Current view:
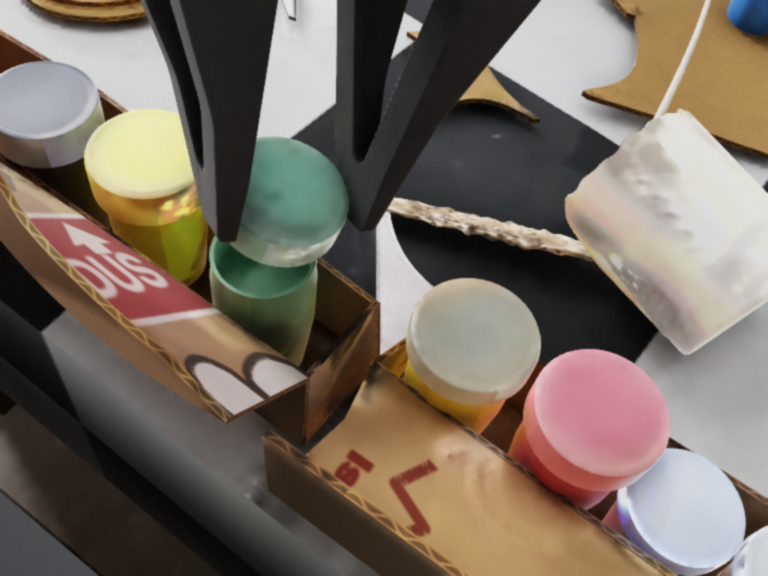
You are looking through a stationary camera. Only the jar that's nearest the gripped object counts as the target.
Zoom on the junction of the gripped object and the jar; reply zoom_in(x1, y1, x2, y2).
zoom_in(140, 80, 360, 300)
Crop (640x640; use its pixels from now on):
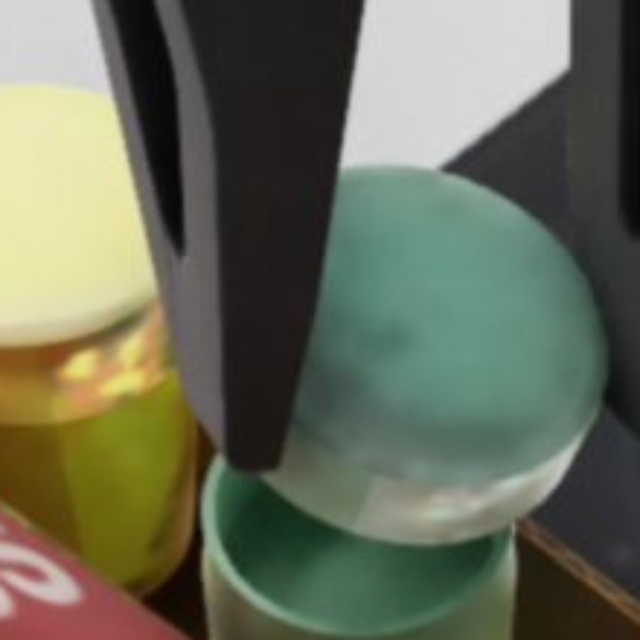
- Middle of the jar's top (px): x=359, y=504

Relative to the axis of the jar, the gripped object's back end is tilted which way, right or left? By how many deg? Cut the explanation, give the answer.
Right, 13.3 degrees

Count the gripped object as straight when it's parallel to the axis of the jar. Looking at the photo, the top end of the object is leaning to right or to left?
right
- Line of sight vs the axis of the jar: 35.3 degrees
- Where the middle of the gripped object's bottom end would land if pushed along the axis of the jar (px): x=396, y=437
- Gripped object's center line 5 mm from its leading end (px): x=411, y=346

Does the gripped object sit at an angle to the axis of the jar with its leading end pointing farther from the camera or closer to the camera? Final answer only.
Farther
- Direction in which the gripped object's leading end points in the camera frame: [-0.34, 0.47, 0.81]
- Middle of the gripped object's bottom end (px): x=396, y=381

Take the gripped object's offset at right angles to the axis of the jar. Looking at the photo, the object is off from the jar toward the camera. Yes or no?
No

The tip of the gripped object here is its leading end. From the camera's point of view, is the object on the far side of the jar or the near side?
The far side
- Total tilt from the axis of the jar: 13.9 degrees
